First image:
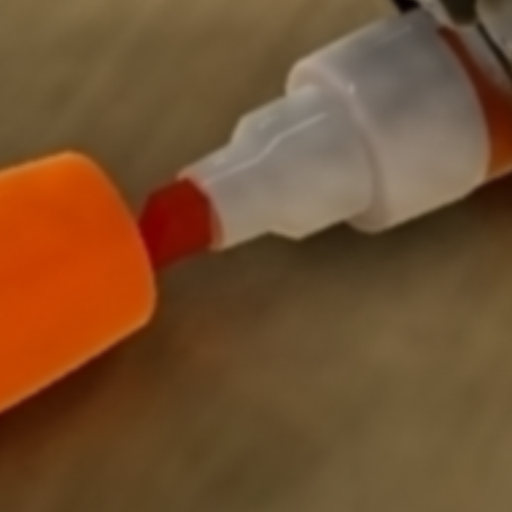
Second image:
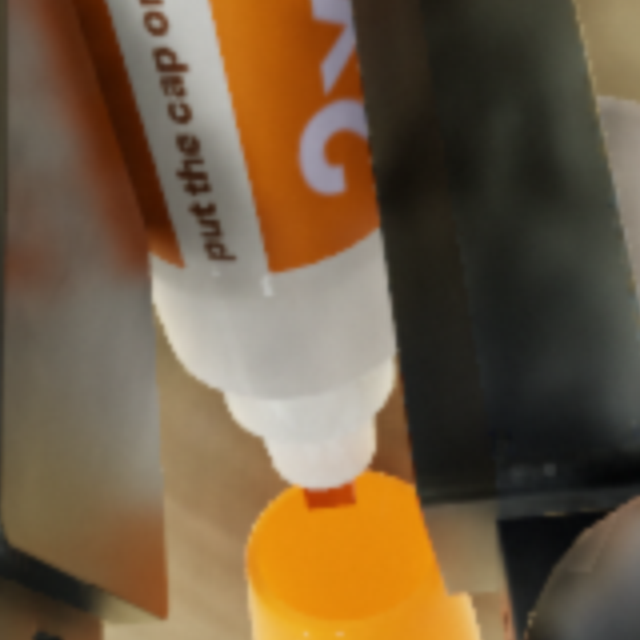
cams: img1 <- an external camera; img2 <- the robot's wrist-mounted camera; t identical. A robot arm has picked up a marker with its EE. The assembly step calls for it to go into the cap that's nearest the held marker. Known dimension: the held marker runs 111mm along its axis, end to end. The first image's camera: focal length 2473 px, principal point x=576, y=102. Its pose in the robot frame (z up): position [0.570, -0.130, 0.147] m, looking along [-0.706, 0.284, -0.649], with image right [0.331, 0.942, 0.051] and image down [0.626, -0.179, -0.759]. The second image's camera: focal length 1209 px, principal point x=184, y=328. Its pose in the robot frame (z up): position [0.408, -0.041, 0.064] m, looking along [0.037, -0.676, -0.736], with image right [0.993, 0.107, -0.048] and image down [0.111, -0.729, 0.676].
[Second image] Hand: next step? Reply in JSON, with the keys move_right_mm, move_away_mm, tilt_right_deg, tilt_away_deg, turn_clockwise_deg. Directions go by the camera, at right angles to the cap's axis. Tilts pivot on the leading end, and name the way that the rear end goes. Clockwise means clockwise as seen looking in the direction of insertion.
{"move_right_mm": 0.0, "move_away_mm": -3.1, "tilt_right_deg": 0, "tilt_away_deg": 1, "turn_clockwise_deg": 0}
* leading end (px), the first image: x=136, y=249
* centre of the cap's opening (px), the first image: x=107, y=237
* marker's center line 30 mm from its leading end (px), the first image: x=438, y=108
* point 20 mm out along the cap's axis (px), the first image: x=318, y=142
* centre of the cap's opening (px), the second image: x=345, y=545
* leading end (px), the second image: x=333, y=491
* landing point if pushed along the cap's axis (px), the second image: x=337, y=513
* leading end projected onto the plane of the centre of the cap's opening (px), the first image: x=108, y=261
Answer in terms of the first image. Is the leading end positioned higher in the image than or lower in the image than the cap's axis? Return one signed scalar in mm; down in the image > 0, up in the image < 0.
+1.8
